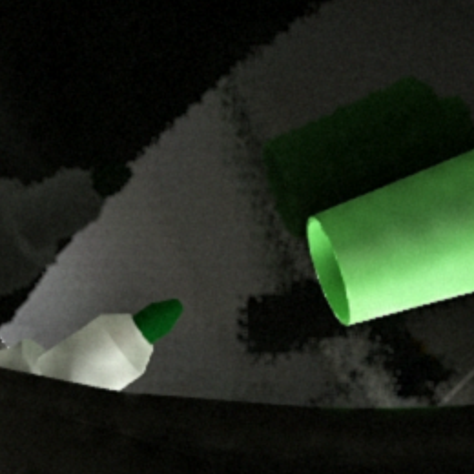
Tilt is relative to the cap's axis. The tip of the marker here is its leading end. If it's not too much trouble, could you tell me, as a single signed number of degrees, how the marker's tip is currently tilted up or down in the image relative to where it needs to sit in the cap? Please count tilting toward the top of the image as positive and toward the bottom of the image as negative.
+16°
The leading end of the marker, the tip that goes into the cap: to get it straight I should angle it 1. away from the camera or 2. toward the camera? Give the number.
1
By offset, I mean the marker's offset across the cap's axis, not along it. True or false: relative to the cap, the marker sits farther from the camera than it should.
False
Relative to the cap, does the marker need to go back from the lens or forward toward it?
Back from the lens, 10.5 mm.
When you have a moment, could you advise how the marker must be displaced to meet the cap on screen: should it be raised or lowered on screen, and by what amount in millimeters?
Lowered, 2.2 mm
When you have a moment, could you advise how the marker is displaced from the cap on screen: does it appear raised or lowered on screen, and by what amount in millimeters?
Raised, 2.2 mm
